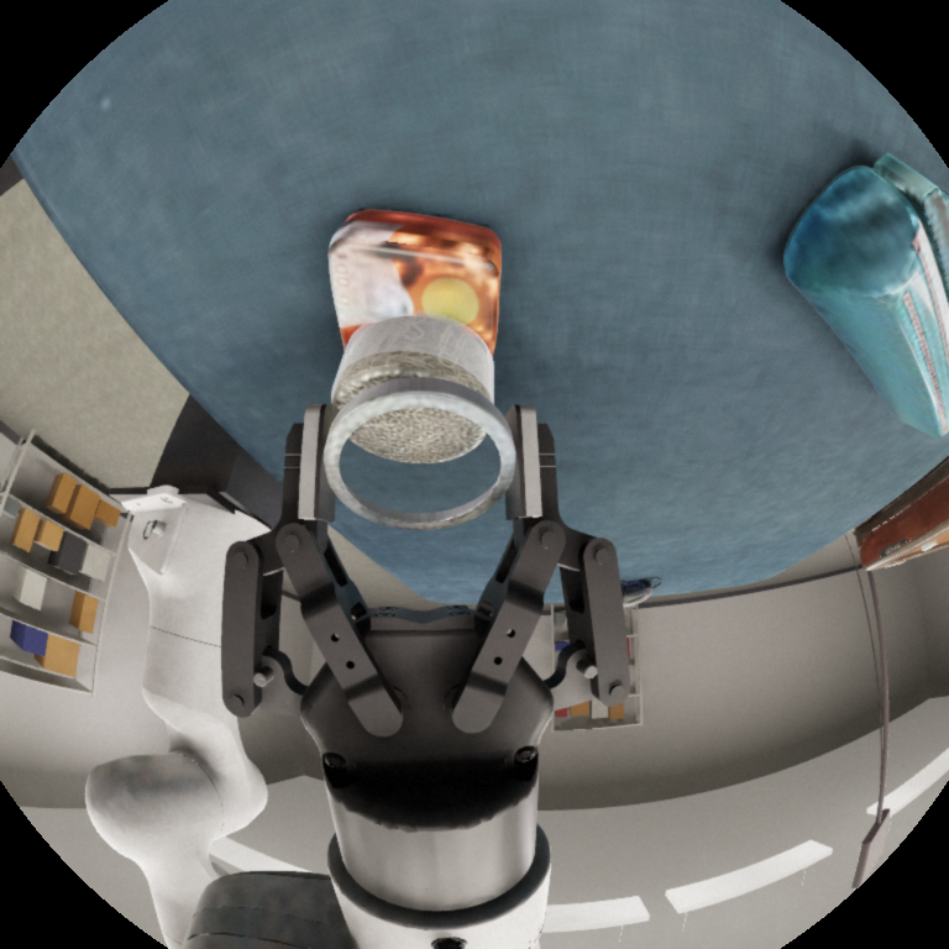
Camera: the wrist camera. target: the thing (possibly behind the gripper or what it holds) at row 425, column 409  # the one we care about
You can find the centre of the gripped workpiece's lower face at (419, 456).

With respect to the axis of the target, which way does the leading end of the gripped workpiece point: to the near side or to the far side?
far side
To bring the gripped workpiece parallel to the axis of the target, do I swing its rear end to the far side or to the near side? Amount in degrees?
far side, 16°
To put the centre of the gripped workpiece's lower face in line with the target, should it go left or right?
left
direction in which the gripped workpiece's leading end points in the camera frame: [-0.10, -0.72, 0.69]
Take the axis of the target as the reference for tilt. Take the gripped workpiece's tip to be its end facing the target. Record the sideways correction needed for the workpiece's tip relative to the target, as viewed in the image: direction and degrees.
Right, 4°
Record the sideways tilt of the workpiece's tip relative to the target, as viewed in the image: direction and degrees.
Left, 4°
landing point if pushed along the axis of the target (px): (423, 426)
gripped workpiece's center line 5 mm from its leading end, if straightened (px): (418, 470)
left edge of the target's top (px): (331, 415)
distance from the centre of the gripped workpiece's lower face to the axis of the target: 5.0 mm
